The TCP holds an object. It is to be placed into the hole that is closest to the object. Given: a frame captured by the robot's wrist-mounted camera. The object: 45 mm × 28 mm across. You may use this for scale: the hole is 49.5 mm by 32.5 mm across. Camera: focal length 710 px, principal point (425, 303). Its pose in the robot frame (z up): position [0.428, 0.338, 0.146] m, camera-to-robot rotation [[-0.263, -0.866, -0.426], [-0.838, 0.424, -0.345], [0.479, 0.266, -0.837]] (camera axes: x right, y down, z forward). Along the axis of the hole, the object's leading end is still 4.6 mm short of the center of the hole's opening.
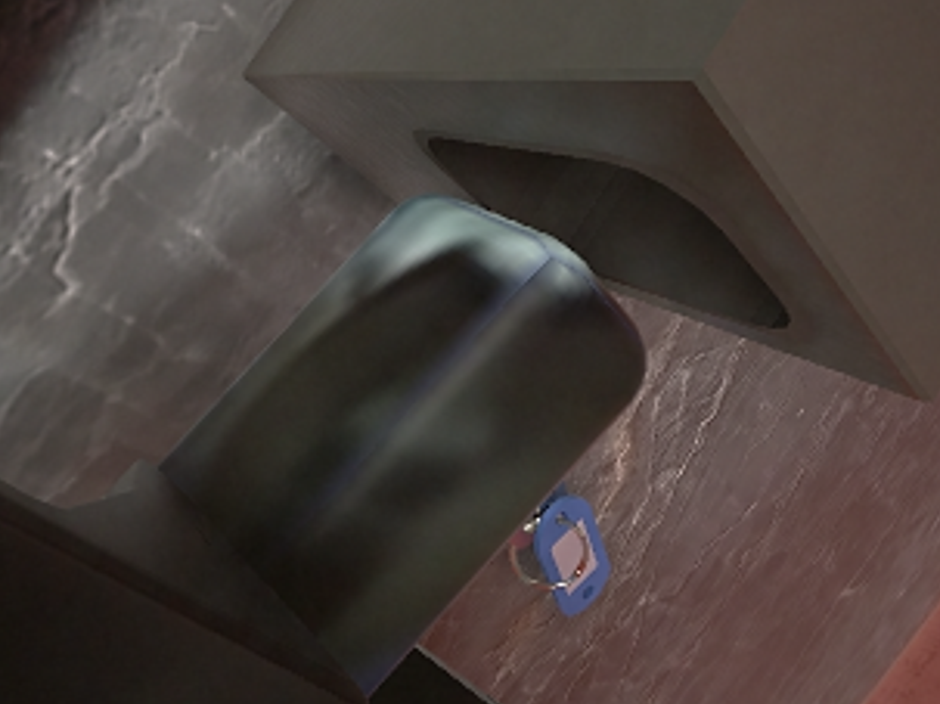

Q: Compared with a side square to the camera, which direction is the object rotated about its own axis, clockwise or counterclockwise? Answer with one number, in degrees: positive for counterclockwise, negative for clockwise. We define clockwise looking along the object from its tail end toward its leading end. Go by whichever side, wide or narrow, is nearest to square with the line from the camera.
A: -32.4
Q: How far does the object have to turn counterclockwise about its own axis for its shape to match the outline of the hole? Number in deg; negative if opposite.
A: -4.4
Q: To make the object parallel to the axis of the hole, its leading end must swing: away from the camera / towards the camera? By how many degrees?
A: 0.1° away
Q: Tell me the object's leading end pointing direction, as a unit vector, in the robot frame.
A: [0.45, -0.89, 0.10]
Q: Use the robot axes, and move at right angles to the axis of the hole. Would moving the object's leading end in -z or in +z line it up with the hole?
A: +z
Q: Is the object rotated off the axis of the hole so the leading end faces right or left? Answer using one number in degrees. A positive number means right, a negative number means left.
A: 8.7
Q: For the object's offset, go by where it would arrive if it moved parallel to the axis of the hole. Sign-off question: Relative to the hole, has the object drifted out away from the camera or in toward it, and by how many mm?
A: Out away from the camera, 8.9 mm
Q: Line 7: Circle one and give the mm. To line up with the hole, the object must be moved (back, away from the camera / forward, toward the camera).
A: Forward, toward the camera, 8.9 mm
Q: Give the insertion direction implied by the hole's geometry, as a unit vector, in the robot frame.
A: [0.55, -0.84, 0.00]
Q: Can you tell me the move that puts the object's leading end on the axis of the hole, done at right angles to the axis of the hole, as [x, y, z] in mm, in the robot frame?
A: [2.7, 1.8, 8.8]
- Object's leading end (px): (537, 254)
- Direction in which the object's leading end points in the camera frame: [0.67, -0.74, 0.03]
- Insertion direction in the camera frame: [0.56, -0.83, 0.05]
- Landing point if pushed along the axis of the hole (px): (555, 227)
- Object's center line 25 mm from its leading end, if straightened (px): (437, 404)
